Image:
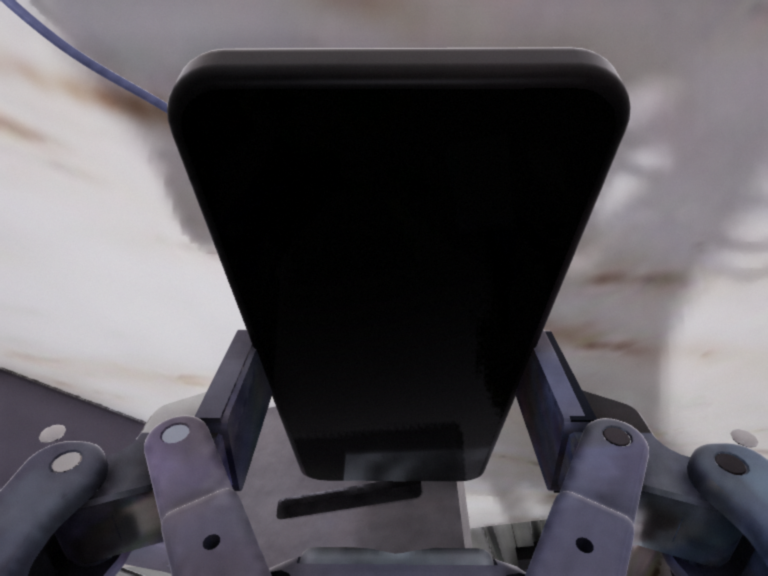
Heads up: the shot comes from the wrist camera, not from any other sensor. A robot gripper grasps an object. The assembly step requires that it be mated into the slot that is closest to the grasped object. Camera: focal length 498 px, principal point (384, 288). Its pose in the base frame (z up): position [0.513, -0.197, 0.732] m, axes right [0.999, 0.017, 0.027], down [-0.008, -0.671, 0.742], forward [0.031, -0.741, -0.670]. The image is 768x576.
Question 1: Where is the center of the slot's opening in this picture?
(346, 498)

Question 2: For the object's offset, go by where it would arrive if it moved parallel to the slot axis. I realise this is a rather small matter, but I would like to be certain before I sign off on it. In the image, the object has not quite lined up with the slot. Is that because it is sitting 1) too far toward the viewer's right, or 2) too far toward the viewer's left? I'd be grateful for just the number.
1

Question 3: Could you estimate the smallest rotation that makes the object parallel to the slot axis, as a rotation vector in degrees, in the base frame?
[-2, -1, 20]

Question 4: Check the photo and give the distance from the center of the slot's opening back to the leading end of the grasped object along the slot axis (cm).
2.5 cm

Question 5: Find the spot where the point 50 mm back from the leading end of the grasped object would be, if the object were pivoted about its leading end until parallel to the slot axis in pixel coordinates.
(342, 418)

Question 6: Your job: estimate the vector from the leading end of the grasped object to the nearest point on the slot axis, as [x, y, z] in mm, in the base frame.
[-29.7, -11.9, -2.1]

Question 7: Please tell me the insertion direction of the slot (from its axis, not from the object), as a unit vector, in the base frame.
[0.37, -0.93, 0.00]

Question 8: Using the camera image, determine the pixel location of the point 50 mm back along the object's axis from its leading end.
(392, 418)

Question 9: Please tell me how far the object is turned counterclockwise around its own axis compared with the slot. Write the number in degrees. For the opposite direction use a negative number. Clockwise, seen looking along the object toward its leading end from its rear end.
-2.4

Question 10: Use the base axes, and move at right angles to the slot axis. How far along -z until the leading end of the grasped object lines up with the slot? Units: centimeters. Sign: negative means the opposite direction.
0.2

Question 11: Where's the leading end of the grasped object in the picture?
(392, 471)

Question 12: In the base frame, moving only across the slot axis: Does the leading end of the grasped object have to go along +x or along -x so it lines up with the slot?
-x

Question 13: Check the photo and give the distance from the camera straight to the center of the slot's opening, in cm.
25.4 cm

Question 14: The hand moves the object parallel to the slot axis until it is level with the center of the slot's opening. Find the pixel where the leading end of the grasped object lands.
(411, 491)

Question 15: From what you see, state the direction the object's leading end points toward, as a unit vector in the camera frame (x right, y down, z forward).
[0.01, 0.64, 0.77]

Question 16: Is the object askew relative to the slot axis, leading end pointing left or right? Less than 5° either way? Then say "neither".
left

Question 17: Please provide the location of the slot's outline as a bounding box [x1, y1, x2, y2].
[275, 474, 422, 520]
